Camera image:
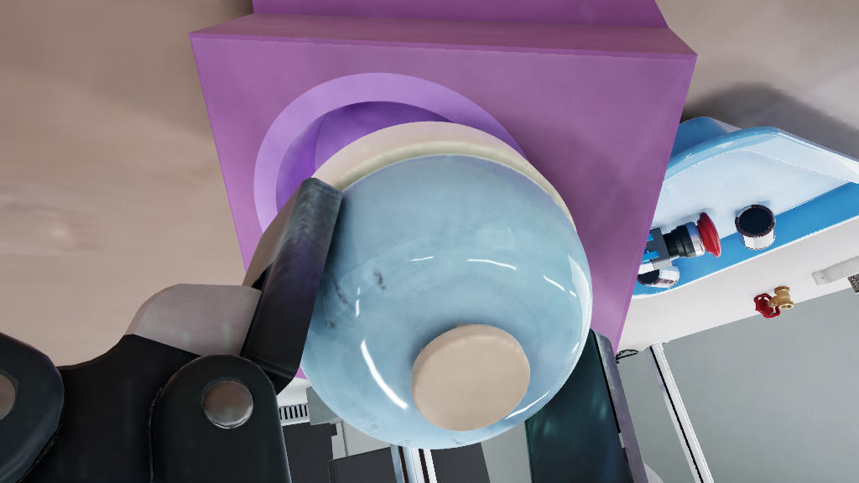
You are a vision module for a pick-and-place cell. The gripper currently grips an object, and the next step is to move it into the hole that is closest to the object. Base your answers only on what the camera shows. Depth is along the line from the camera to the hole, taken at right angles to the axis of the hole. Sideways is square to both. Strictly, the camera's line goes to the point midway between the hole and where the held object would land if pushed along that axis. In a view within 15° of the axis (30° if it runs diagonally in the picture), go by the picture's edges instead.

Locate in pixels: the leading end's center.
(424, 260)
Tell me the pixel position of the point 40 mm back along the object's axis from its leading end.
(465, 366)
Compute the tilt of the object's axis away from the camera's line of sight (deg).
29°
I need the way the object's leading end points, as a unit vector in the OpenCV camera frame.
[-0.18, -0.42, 0.89]
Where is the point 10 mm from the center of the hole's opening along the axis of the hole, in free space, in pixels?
(382, 245)
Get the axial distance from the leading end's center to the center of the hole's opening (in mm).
15.4 mm
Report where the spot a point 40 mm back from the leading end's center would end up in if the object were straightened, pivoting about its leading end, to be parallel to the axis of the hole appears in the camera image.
(375, 386)
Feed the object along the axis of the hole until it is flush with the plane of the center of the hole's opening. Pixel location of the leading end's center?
(437, 228)
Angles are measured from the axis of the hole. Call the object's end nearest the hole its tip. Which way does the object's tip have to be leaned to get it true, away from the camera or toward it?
Toward
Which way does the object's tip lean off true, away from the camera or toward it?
Away
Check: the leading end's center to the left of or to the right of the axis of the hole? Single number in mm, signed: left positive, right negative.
-11.0
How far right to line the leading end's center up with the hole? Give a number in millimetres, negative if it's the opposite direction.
-11.0
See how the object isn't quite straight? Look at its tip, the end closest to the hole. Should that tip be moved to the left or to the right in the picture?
Right
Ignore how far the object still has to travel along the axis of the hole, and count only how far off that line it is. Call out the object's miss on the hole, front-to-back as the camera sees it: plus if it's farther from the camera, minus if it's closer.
-5.4 mm
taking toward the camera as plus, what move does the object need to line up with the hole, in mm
-5.4 mm
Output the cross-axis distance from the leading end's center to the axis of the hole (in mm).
12.3 mm
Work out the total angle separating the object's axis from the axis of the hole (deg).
24°
